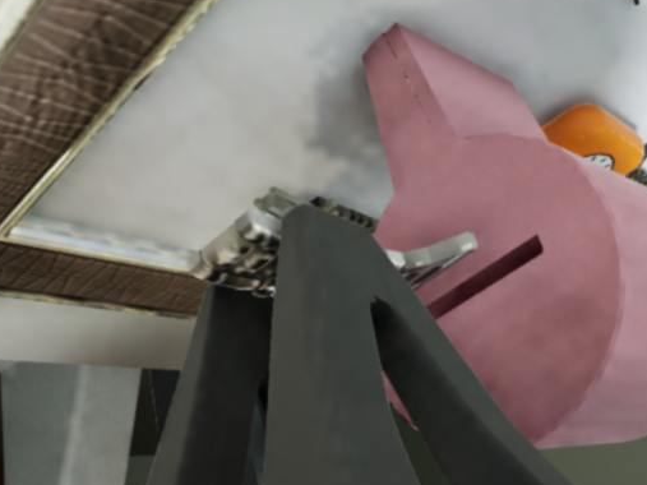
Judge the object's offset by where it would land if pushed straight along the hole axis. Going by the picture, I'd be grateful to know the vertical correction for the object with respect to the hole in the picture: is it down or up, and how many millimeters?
Up, 2 mm
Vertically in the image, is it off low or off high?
Low
